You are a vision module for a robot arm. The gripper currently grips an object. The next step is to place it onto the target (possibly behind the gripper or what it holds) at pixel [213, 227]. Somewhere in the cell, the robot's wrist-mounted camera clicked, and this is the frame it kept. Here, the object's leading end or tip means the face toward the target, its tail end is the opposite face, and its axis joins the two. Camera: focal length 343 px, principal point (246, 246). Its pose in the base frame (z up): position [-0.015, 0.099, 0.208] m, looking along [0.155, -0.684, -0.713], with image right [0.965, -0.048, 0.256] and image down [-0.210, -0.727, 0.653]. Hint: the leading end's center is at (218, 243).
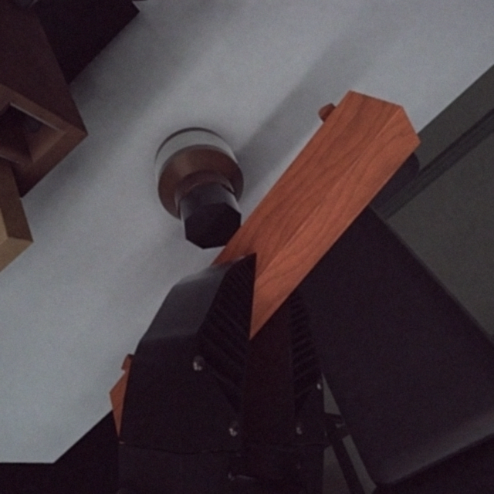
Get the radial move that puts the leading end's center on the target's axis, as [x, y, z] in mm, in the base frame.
[1.3, -9.8, 0.0]

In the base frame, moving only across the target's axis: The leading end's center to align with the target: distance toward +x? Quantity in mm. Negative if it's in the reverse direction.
+1

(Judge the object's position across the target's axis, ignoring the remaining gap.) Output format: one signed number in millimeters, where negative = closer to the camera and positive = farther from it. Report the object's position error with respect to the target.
-10

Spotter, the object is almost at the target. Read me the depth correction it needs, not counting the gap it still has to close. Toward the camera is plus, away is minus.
-10 mm

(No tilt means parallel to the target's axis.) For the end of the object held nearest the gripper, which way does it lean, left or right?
right

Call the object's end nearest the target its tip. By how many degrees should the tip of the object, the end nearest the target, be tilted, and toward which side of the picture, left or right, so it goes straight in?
13° to the right

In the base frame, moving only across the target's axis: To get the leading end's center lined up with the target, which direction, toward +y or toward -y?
-y

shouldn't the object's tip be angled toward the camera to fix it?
yes

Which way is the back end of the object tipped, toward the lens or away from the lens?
Toward the lens

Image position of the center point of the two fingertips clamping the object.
(245, 270)

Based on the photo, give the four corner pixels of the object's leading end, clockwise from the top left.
(321, 105), (326, 113), (132, 358), (123, 357)

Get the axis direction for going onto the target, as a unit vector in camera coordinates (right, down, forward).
[-0.26, -0.65, 0.71]

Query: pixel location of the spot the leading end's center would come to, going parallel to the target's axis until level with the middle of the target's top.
(208, 212)
